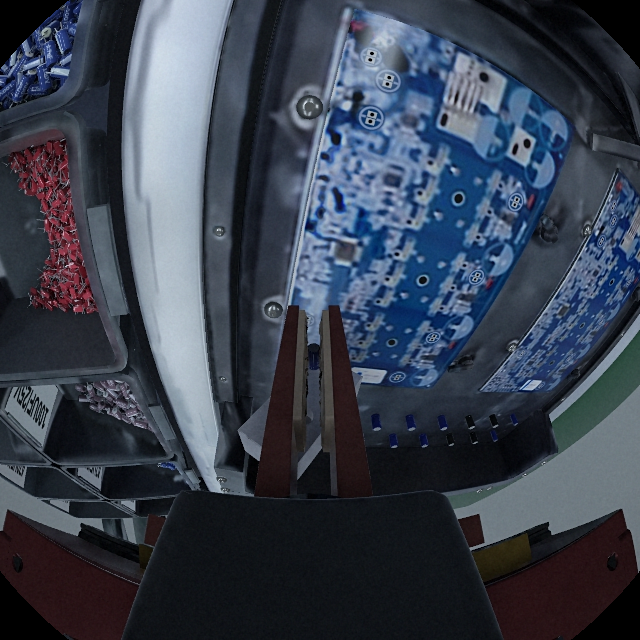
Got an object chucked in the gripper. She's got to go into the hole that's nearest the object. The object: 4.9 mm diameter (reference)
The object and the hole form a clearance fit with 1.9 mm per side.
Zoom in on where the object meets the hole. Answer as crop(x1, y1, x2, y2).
crop(240, 330, 360, 450)
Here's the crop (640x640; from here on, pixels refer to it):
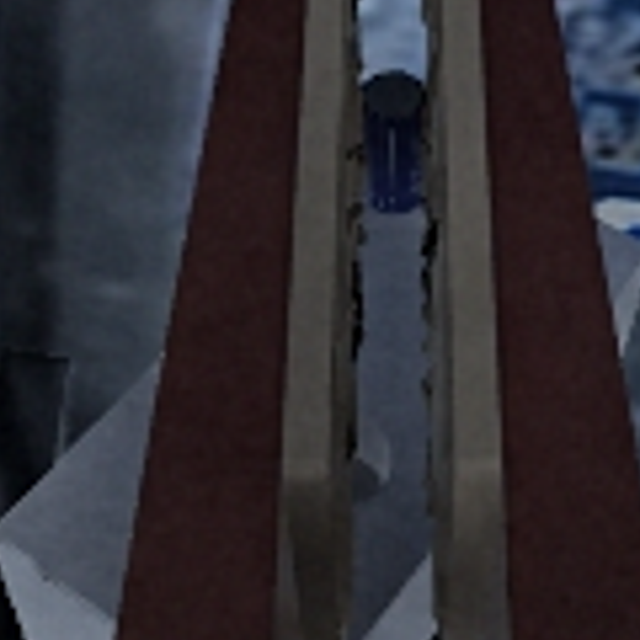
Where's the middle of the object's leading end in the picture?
(395, 190)
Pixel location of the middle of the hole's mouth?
(333, 458)
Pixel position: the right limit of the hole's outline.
(391, 462)
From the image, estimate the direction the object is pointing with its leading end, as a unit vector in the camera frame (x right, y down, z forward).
[0.00, 0.70, 0.71]
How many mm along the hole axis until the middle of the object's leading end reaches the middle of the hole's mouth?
20.1 mm
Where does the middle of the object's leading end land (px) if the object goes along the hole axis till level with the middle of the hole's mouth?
(379, 348)
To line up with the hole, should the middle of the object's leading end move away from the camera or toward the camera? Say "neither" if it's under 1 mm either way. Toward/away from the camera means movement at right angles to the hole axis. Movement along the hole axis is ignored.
Toward
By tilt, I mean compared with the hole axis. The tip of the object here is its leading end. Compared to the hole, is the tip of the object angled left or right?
Right.
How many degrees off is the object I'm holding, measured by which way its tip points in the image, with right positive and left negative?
4°
